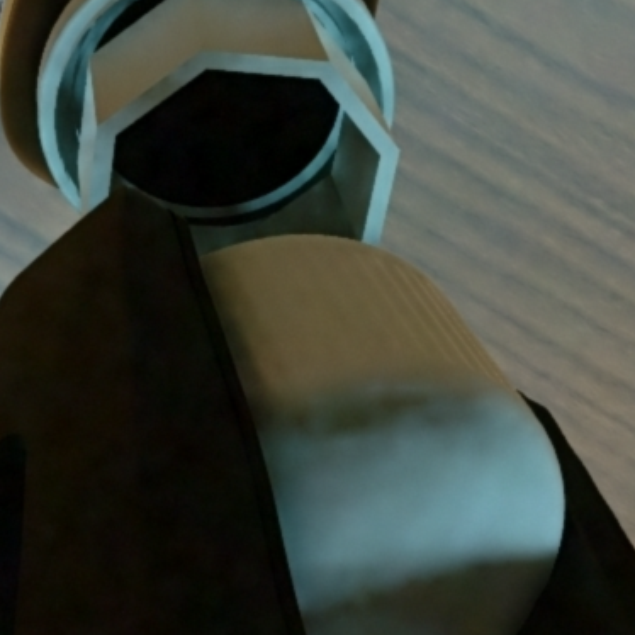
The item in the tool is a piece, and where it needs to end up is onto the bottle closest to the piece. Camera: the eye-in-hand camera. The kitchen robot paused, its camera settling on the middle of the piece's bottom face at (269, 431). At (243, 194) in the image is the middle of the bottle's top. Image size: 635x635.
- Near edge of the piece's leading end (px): (219, 247)
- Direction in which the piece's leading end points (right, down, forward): [-0.34, -0.44, 0.83]
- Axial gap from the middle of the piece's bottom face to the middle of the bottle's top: 18.8 mm
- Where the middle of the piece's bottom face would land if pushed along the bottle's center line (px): (233, 280)
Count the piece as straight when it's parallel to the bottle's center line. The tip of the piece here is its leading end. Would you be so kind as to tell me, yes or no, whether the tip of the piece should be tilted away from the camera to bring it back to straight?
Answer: No
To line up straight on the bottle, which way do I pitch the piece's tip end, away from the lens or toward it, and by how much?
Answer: Toward the lens, 2°
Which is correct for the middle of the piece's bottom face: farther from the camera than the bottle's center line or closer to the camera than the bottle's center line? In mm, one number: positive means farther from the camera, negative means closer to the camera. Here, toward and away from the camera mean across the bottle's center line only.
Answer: 7.3
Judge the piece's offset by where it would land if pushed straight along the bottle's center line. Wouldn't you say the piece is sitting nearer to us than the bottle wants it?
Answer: No
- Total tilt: 9 deg
